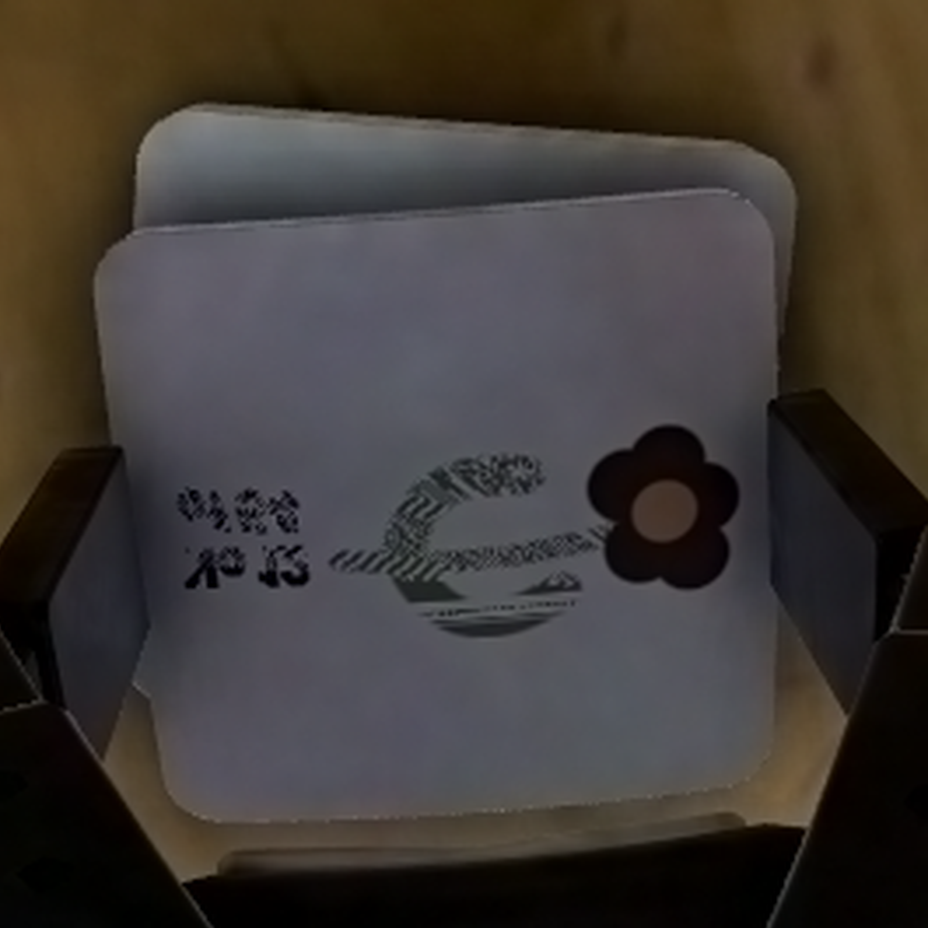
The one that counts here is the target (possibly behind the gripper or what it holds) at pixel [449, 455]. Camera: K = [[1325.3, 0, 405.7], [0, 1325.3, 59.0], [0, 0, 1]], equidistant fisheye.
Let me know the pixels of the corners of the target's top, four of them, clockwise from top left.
[143, 99], [812, 157], [719, 746], [117, 698]

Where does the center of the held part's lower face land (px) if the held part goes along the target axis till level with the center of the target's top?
[451, 520]

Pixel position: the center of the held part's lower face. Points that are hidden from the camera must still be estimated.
[451, 528]

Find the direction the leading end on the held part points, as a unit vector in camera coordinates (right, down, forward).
[0.01, -0.05, 1.00]

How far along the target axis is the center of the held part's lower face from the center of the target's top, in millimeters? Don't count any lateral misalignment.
2 mm

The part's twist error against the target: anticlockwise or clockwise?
The twist error is anticlockwise.

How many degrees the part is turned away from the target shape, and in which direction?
9° counterclockwise

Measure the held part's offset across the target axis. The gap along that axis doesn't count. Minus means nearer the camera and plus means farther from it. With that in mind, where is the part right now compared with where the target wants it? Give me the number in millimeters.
+8 mm

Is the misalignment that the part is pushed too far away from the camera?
Yes

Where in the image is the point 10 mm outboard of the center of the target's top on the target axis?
[450, 488]
